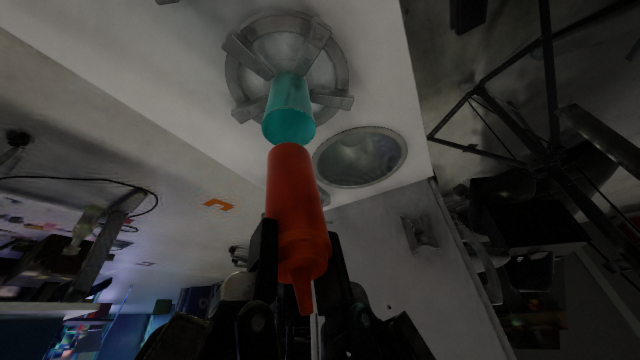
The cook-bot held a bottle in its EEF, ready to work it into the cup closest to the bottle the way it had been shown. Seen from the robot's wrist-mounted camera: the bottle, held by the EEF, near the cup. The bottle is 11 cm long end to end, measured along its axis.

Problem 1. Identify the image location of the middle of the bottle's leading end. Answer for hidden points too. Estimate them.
(289, 159)

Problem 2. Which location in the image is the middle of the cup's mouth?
(289, 130)

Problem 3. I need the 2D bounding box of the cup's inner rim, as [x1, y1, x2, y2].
[262, 108, 314, 148]

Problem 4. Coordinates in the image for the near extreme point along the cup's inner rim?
(289, 108)

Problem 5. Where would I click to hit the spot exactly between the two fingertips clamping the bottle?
(295, 233)

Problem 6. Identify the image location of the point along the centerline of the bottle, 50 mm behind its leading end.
(289, 207)

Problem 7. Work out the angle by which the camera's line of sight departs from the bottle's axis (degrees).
37 degrees

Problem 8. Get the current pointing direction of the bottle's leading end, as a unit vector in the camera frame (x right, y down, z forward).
[-0.11, -0.68, 0.73]

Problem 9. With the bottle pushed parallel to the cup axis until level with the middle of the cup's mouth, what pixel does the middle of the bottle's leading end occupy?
(289, 130)

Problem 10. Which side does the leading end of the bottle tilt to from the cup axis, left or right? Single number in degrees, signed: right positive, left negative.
-1

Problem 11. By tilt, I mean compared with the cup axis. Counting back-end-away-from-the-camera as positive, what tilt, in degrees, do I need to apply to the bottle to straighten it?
13 degrees

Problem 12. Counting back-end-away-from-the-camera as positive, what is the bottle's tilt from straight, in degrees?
-13 degrees

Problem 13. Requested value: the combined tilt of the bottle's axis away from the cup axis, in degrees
13 degrees
